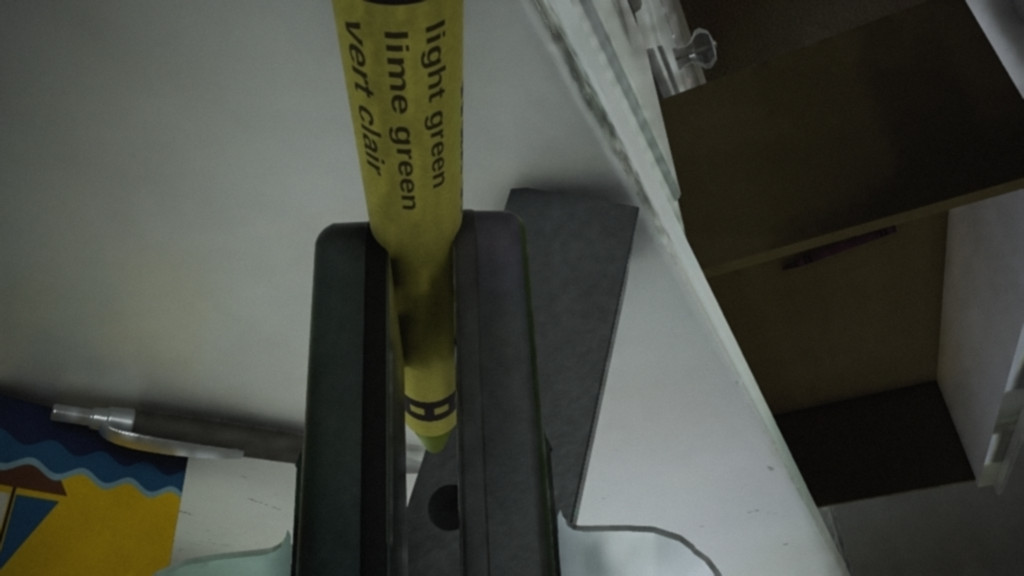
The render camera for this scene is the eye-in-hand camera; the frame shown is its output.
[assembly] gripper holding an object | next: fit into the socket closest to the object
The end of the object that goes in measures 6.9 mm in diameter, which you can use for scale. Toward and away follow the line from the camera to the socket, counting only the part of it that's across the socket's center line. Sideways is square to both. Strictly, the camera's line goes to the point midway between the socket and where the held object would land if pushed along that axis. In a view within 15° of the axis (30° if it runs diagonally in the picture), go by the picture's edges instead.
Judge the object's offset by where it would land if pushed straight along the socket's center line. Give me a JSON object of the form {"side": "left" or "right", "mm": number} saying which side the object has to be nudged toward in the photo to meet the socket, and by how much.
{"side": "left", "mm": 1.6}
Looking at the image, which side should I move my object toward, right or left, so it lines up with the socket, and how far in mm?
Left, 1.6 mm
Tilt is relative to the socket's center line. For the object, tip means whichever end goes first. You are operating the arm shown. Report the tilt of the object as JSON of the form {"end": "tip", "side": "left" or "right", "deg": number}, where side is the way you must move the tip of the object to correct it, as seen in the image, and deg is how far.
{"end": "tip", "side": "right", "deg": 5.8}
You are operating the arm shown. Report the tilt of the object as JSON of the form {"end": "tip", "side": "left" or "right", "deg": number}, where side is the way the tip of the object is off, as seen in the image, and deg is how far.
{"end": "tip", "side": "left", "deg": 5.8}
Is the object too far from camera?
Yes
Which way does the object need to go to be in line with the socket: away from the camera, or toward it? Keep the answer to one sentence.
It needs to go toward the camera.
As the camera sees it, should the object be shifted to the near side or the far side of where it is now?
the near side
